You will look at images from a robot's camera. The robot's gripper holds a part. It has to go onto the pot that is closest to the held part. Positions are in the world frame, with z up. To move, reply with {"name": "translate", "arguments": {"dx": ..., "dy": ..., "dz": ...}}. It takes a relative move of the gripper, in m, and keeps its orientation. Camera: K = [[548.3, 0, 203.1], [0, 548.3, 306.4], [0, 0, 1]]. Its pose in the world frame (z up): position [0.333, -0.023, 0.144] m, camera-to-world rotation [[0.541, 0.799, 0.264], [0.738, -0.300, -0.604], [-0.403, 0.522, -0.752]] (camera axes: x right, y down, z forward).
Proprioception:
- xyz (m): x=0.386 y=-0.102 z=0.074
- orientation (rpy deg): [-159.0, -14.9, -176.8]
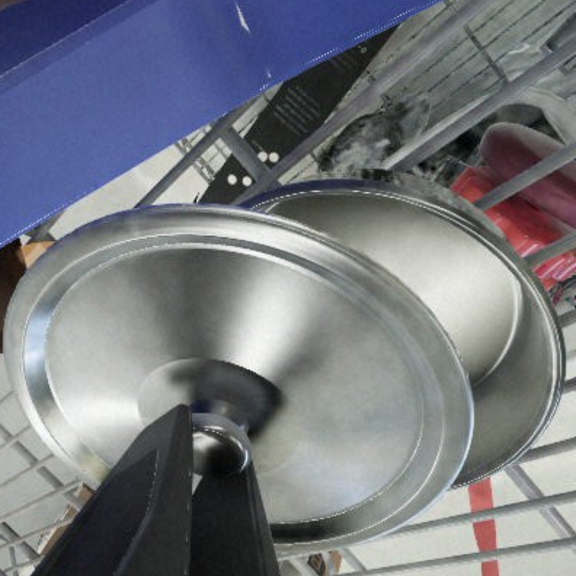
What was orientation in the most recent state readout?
[-159.0, -14.9, -176.8]
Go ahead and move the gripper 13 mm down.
{"name": "translate", "arguments": {"dx": 0.000, "dy": 0.000, "dz": -0.013}}
